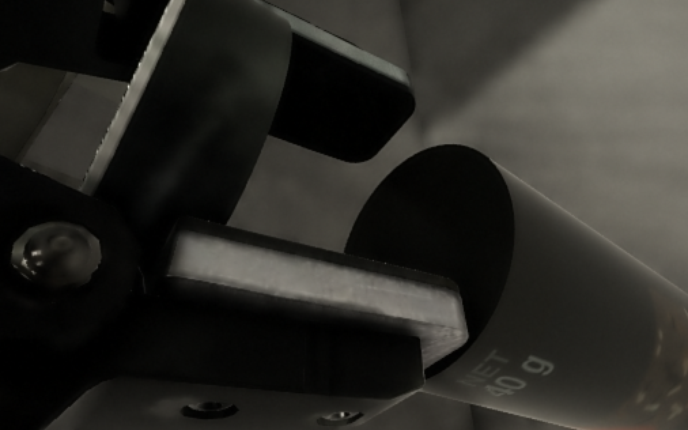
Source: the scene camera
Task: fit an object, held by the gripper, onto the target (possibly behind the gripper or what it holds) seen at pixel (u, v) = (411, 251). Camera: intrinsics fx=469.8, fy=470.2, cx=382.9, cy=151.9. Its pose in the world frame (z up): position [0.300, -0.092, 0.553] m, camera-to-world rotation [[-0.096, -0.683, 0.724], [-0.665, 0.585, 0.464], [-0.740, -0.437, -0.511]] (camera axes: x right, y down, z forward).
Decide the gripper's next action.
Tilt the object's tail end 4° toward the top of the picture and 2° to the near side, pivoting on its leading end. Move the object 1.2 mm toward the bottom of the picture and 4.2 mm to the near side. Then push it straight on.
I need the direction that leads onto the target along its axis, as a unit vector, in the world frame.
[0.00, 0.00, -1.00]
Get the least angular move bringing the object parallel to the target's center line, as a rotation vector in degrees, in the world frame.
[4, 1, 0]
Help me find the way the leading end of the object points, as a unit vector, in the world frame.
[0.01, -0.08, -1.00]
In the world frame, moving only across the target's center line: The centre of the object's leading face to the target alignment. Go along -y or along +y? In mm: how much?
-y, 2.0 mm
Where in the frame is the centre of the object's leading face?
[216, 150]
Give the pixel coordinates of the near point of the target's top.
[501, 295]
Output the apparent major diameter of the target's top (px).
250 px
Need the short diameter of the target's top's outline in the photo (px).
163 px
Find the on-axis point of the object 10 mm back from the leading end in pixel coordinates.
[141, 120]
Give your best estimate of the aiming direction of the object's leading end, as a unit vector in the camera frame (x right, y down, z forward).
[0.79, 0.38, 0.48]
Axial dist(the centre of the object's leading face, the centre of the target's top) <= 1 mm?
no
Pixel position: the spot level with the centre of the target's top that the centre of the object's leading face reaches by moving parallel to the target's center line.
[400, 238]
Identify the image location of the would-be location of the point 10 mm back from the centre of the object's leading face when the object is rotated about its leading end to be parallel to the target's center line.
[143, 115]
